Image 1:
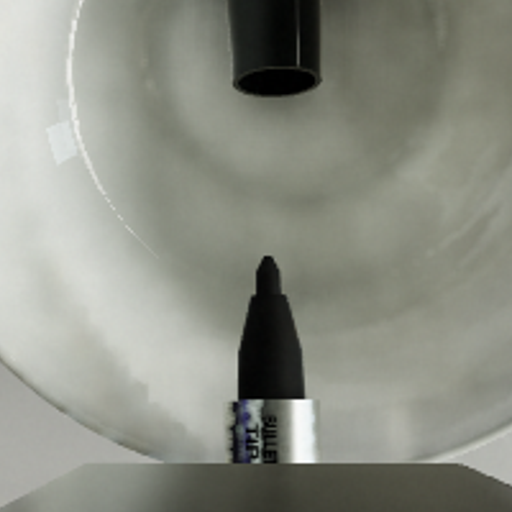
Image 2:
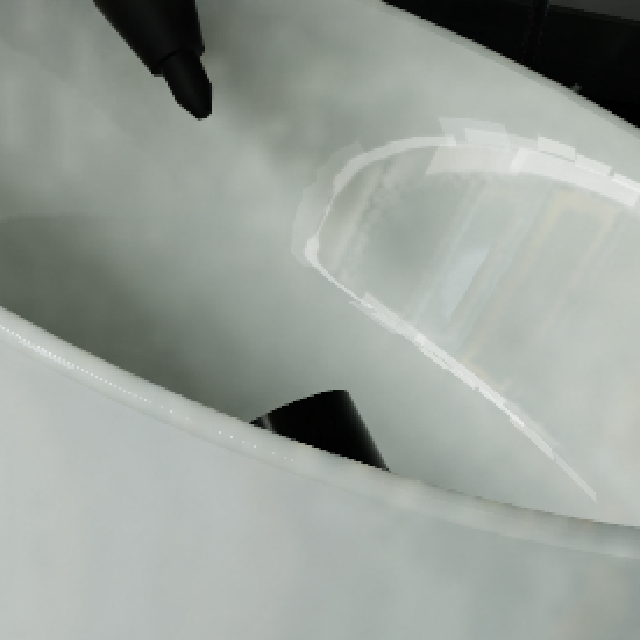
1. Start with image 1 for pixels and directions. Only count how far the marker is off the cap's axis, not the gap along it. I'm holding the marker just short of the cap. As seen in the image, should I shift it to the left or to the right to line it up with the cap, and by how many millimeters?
To the right, 2.3 mm
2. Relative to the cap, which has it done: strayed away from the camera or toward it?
toward
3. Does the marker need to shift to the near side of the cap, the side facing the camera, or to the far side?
far
